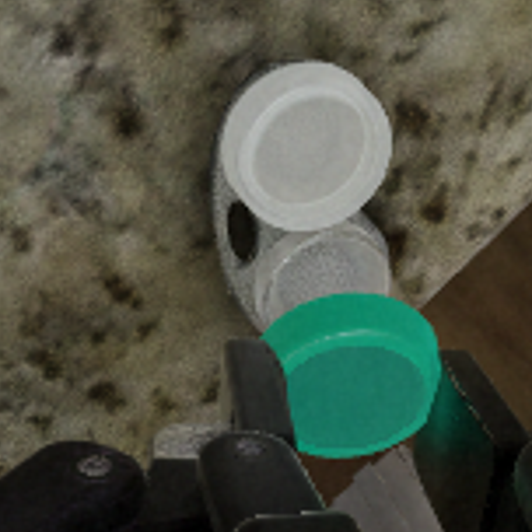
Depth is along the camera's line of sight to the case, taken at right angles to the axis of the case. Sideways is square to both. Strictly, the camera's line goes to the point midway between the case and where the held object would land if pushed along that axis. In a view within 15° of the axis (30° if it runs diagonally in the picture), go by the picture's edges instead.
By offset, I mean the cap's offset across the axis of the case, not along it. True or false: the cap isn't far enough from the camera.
True
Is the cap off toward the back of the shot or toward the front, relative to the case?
Toward the front
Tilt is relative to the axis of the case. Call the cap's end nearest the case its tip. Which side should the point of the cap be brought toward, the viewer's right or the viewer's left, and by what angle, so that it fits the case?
The viewer's left, 17.0°
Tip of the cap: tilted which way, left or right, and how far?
17.0° to the right
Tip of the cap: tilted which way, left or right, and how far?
17.0° to the right
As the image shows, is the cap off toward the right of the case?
No
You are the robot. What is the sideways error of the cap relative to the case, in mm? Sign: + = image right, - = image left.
-4.4 mm
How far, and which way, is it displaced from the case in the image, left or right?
4.4 mm left
